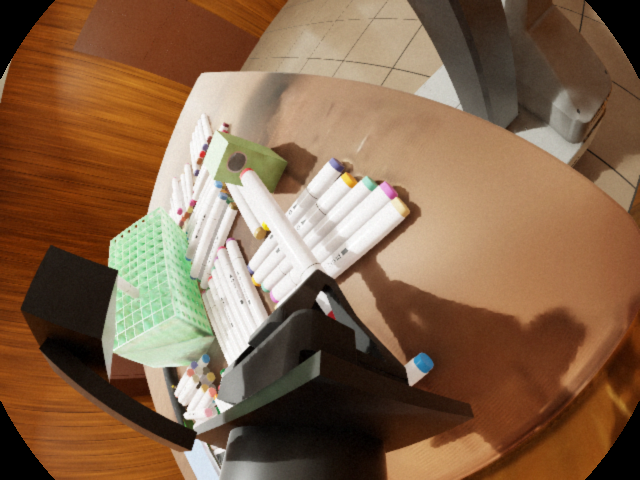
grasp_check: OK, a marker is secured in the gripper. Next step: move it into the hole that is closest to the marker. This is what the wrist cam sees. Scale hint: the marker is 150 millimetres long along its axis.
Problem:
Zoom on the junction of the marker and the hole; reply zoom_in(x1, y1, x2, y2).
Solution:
zoom_in(200, 120, 300, 220)
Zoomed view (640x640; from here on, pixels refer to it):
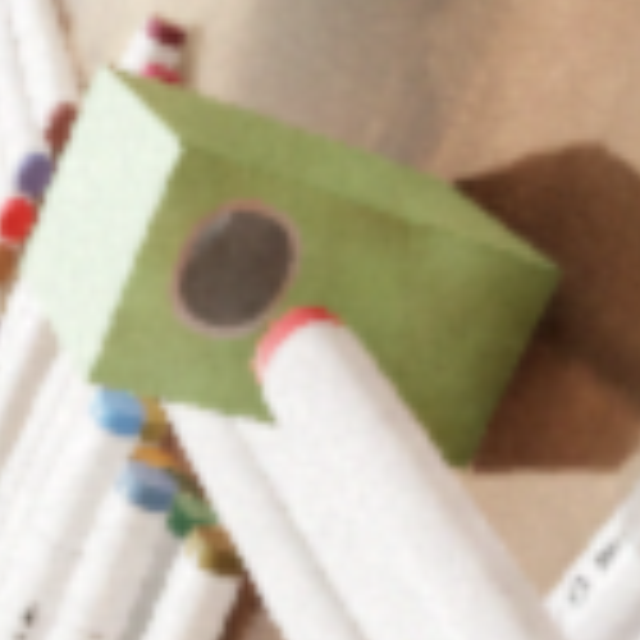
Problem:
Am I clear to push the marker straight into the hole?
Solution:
No. Swing the marker's back end 11° toward the top of the picture, pivoting on its leading end. Shift the marker 1.6 mm to the left and 4.7 mm toward the top of the picture. Then slide it straight in.
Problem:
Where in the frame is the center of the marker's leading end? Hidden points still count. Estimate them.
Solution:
(296, 345)
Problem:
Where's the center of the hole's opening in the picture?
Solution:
(236, 270)
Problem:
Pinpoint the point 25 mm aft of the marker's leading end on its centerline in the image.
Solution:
(361, 447)
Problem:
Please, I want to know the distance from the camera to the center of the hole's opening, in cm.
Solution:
24.8 cm
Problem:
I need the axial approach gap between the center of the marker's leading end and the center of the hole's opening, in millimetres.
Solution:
21.2 mm
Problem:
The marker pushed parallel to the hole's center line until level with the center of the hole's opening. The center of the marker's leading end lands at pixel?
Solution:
(251, 293)
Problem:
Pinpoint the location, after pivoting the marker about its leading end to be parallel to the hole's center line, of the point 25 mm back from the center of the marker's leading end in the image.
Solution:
(359, 418)
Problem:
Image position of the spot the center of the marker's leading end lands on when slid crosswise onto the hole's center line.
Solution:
(280, 321)
